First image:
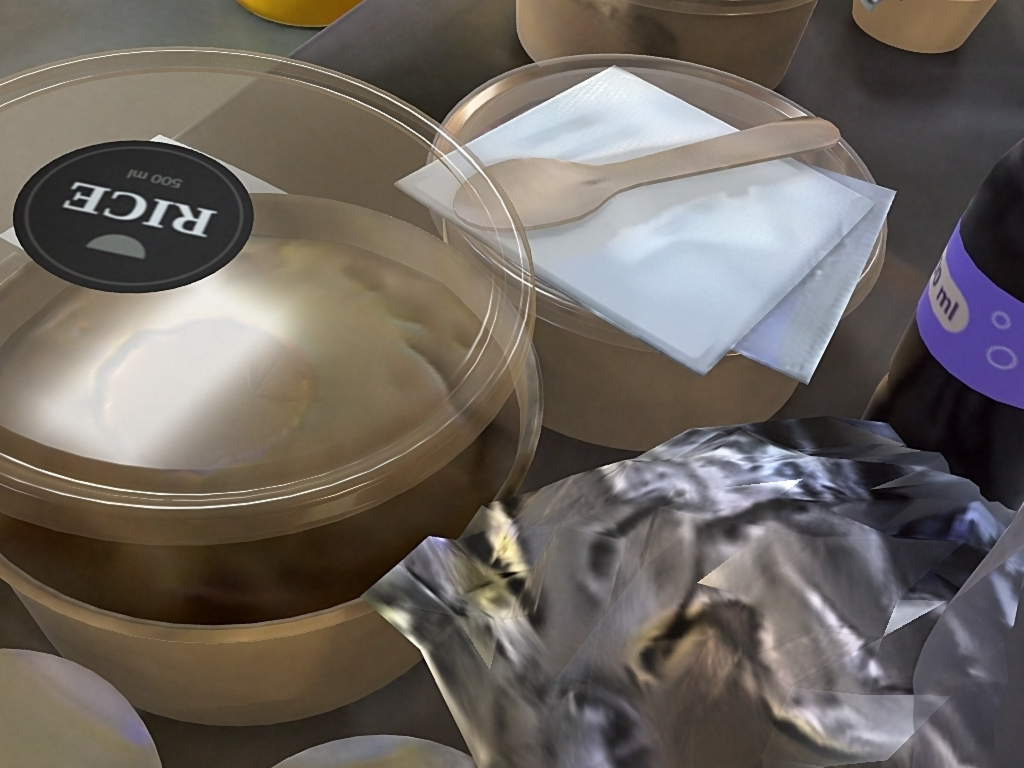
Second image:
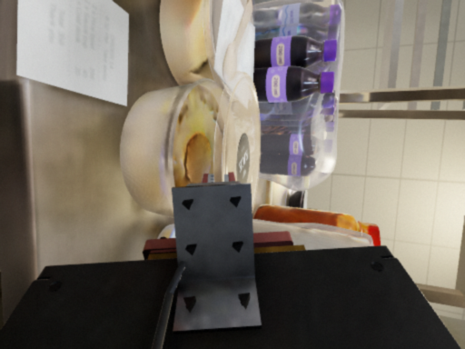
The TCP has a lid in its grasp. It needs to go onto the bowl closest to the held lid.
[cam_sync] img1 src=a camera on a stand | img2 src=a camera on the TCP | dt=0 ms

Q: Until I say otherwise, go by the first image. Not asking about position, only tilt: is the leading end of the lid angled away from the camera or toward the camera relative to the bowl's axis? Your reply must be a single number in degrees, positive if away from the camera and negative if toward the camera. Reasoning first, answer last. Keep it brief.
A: If it were straight, the lid would be seen about 50° from end-on
It's seen about 46° from end-on
Its tail end leans 50 - 46 = 4° toward the camera, so its leading end points away from the camera
Final answer: 4
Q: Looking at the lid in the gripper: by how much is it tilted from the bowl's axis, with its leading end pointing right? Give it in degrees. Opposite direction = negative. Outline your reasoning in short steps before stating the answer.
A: Leading end at (208, 258)
10 mm back along its center line: (206, 224)
If it were straight, that would be at (203, 223)
The difference has a component of 3.3 px right
At about 4.77 px/mm, that's 3.3 / 4.77 = 0.7 mm
Its tail end leans asin(0.7 / 10) = 4° that way, so its leading end points left
Final answer: -4
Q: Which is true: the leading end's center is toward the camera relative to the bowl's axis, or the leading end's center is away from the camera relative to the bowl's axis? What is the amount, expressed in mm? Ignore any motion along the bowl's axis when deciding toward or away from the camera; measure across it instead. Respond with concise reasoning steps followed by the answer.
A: The first image: leading end at (208, 258), bowl at (248, 372)
The second image: leading end at (240, 156), bowl at (212, 155)
Let g be the gap along the axis, d the offset away from the first image's camera, and s the offset to the right in the first image
s ≈ -5.7 mm
In the first image it looks 26.4 mm out along the axis: 0.69 g + 0.72 d + 0.01 s = 26.4
In the second image it looks 26.0 mm out along the axis: 0.91 g - 0.3 d + 0.3 s = 26.0
Solving: g = 32.3 mm, d = 5.7 mm
Final answer: Away, 5.7 mm
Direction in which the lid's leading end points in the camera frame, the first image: [-0.18, 0.64, 0.75]
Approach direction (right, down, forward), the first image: [-0.10, 0.68, 0.73]
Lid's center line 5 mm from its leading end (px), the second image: (245, 156)
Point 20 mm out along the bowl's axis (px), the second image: (230, 155)
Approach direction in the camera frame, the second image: [-0.93, -0.07, 0.35]
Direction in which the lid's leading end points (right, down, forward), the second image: [-0.96, -0.06, 0.26]
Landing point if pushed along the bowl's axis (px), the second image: (208, 154)
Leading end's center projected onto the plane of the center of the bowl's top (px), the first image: (222, 359)
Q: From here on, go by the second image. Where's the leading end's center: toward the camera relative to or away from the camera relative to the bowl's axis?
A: Toward
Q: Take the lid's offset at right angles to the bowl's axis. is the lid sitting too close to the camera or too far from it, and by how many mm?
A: too close to the camera, 8.0 mm
